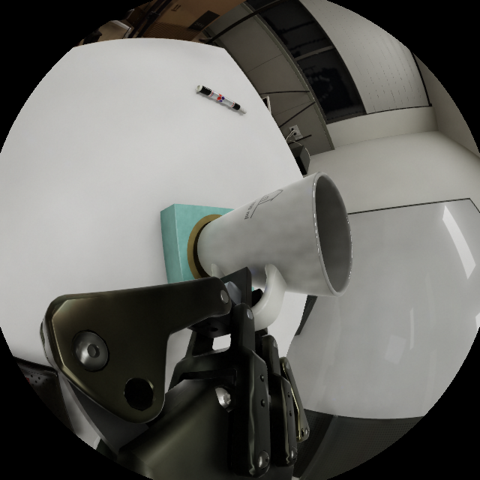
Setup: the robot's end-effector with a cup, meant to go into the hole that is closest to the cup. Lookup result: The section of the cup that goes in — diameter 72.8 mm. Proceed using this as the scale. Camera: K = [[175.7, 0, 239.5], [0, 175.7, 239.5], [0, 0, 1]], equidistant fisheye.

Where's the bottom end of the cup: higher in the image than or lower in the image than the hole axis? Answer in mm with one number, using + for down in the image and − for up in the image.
-3.4
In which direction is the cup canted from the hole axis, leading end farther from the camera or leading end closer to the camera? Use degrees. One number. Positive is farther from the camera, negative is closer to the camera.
+8
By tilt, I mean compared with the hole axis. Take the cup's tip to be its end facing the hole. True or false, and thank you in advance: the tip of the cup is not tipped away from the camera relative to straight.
False
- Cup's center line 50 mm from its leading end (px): [256, 245]
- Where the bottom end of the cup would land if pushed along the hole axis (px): [219, 250]
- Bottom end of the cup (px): [224, 249]
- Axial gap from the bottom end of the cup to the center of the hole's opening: 8.0 mm
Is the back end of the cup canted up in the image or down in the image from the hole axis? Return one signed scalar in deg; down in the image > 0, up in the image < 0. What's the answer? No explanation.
-2
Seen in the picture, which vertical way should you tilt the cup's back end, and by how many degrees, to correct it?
Down, 2°
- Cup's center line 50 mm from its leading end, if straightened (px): [261, 246]
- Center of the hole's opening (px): [220, 253]
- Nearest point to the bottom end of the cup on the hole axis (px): [225, 252]
